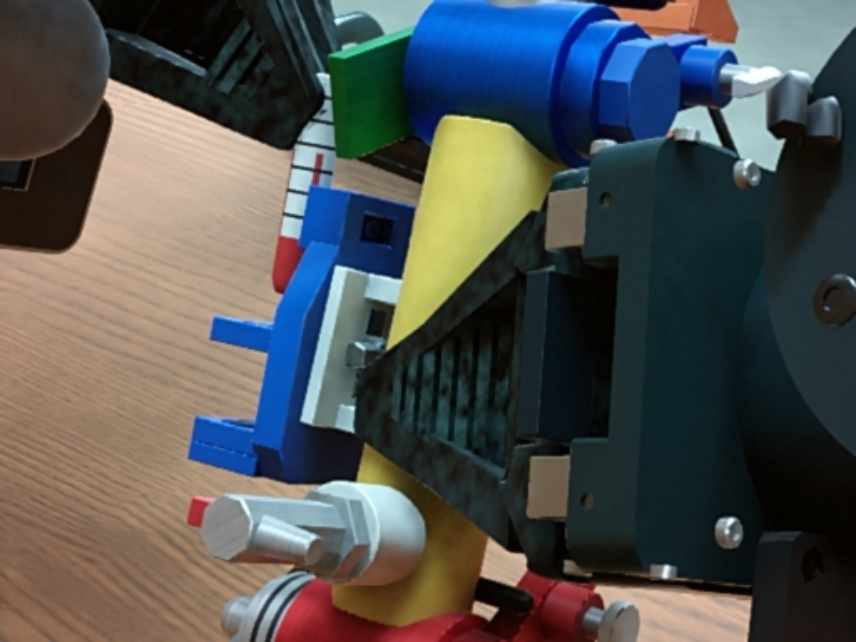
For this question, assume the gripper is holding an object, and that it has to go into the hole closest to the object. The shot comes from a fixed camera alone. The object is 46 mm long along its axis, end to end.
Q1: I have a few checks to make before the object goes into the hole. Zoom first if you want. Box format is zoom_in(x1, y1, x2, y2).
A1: zoom_in(180, 150, 450, 420)
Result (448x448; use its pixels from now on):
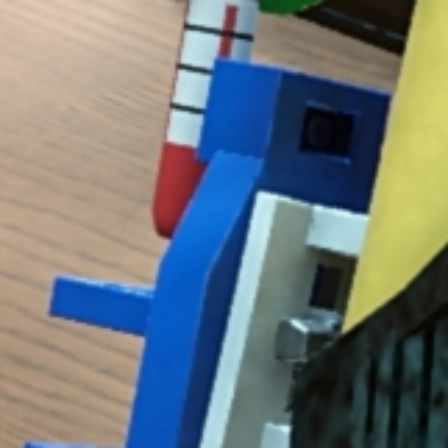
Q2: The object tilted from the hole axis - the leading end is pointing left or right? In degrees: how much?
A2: right, 1°
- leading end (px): [182, 240]
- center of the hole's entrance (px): [141, 291]
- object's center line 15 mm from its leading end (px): [202, 122]
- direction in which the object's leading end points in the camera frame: [-0.18, 0.98, 0.07]
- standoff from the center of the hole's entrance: 7 mm
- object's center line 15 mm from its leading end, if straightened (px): [205, 122]
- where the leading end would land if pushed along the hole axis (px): [171, 296]
